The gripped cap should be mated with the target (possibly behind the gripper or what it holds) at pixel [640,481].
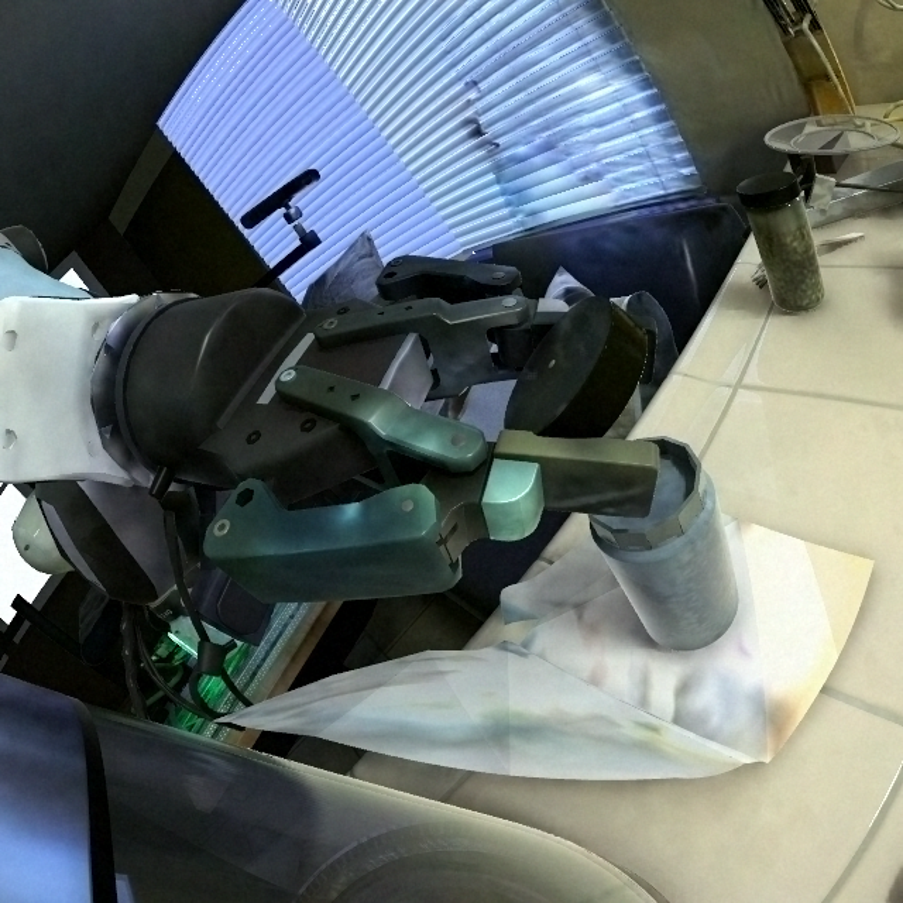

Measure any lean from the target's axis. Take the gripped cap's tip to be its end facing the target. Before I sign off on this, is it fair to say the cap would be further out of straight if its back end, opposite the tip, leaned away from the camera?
Yes

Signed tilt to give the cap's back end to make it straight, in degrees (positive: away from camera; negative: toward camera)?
-5°

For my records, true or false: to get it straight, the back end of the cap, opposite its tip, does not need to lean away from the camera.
True

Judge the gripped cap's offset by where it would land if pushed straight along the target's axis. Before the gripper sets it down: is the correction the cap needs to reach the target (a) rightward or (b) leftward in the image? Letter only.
a

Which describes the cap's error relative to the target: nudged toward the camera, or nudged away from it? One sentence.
It's nudged away from the camera.

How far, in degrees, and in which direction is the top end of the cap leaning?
26° to the left
